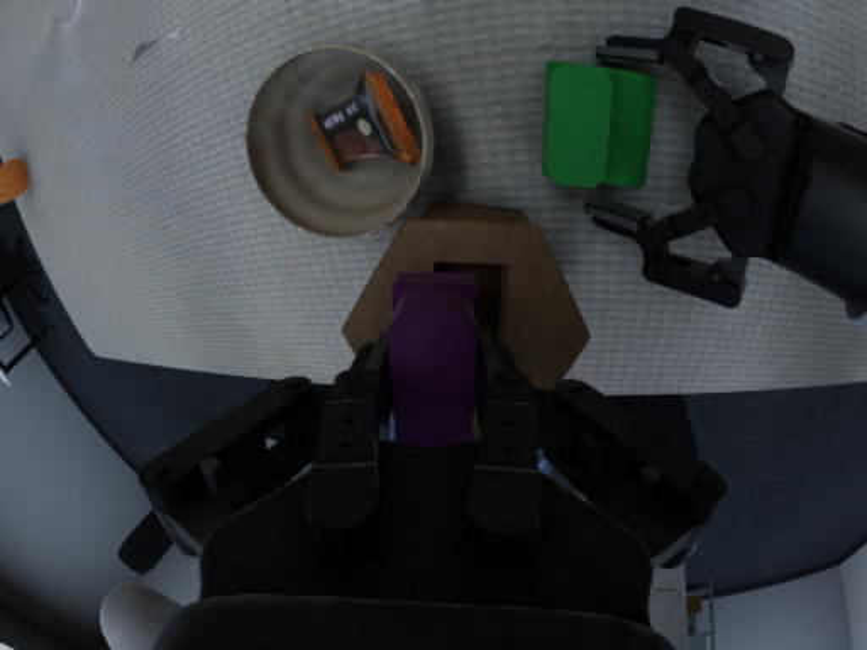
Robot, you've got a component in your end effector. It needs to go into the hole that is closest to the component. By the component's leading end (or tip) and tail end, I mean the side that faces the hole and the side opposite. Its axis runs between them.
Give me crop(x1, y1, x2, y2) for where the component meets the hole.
crop(310, 190, 570, 450)
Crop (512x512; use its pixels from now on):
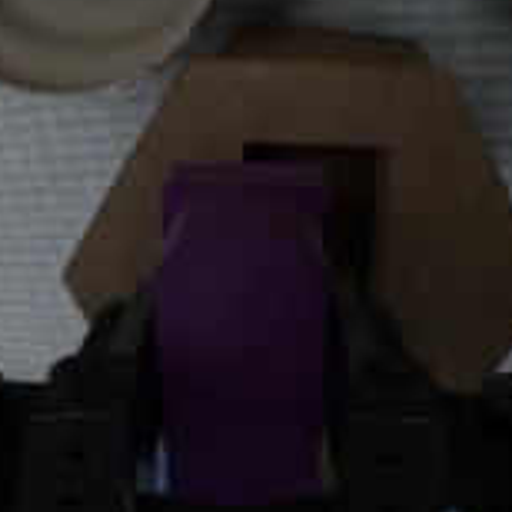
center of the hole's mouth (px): [311, 284]
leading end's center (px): [247, 301]
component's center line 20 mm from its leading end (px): [244, 346]
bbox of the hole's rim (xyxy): [234, 141, 391, 416]
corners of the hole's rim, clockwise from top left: [240, 141], [391, 147], [375, 416], [234, 413]
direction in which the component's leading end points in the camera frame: [0.03, -0.39, 0.92]
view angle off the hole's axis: 13°
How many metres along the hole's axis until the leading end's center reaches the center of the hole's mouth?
Can't tell exactly when looking along the axis: roughly 0.0060 to 0.0250 m. A look from the side would settle it.
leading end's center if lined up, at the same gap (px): [316, 301]
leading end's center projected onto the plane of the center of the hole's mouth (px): [249, 284]
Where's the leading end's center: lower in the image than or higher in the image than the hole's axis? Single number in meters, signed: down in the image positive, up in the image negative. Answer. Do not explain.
0.0000
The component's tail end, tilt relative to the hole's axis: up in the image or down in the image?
down
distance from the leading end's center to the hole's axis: 0.0150 m
